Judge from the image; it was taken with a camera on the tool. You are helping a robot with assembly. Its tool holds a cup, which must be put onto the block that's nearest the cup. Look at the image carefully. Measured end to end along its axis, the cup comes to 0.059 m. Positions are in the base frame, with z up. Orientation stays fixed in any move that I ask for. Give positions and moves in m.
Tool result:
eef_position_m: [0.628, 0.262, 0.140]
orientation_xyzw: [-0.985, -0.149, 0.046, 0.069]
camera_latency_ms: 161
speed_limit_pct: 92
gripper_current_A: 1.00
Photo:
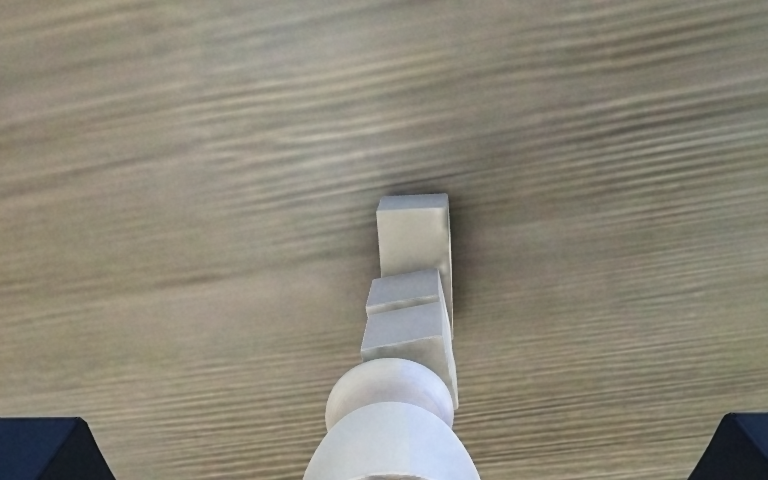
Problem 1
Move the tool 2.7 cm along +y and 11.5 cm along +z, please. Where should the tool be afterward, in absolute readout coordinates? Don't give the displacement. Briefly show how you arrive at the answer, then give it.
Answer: Now at [0.628, 0.262, 0.140]
Move by [0.000, 0.027, 0.115]
x: 0.628 + 0.000 = 0.628
y: 0.262 + 0.027 = 0.289
z: 0.140 + 0.115 = 0.255
Answer: [0.628, 0.289, 0.255]
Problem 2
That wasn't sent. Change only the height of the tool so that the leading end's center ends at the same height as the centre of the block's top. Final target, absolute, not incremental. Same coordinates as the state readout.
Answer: [0.628, 0.262, 0.124]
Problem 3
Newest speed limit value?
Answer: 92%
